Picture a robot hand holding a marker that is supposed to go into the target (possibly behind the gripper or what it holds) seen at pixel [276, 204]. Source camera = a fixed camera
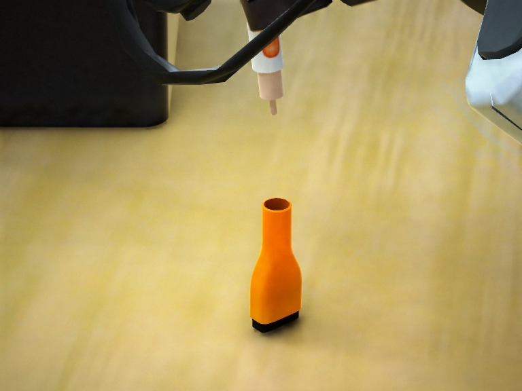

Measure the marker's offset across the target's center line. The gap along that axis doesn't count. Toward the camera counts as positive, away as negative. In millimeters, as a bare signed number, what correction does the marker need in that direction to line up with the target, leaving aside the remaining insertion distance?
-2.8
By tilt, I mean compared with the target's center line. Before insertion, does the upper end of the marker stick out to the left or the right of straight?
left
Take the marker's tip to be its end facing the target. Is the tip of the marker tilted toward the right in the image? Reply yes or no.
yes
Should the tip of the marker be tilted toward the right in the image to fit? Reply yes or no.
no
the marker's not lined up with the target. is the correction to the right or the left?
to the right
